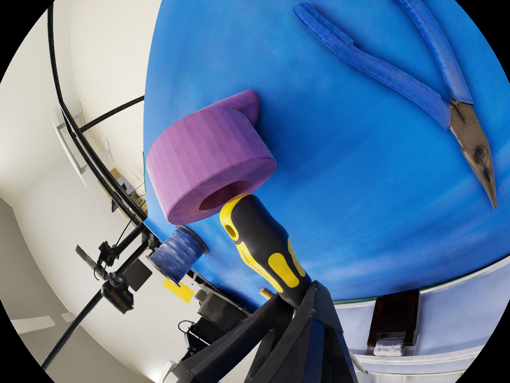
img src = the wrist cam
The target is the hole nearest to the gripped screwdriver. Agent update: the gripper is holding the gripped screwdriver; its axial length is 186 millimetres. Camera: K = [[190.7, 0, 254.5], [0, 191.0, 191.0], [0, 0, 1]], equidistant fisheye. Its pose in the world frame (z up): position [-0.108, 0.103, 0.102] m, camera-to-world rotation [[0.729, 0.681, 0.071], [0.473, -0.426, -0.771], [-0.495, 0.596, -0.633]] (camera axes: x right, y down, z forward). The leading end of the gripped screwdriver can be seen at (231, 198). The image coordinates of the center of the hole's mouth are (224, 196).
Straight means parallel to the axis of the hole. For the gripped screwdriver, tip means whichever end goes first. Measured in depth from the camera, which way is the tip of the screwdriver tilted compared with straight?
Toward the camera
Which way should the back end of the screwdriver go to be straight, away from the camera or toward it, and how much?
Toward the camera, 7.0 degrees.
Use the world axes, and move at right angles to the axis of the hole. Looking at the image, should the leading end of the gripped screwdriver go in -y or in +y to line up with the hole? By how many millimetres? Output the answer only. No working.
+y, 1 mm
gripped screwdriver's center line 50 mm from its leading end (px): (283, 271)
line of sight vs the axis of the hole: 74.8 degrees
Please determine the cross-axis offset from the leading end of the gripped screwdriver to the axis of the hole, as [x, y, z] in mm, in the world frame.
[-1.5, 1.1, 3.6]
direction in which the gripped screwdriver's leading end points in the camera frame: [-0.57, -0.82, 0.07]
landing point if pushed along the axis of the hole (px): (229, 194)
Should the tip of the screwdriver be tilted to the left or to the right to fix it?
The tip should be tilted to the right.
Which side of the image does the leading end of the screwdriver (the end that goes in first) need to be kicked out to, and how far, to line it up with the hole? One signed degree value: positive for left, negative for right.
-5.4°
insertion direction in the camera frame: [-0.50, -0.84, 0.20]
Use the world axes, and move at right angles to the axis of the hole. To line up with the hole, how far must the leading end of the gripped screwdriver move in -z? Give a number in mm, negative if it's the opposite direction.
-4
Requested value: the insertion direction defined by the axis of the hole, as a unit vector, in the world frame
[-0.92, -0.04, -0.38]
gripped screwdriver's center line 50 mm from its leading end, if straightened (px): (278, 278)
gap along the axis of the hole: 3 mm
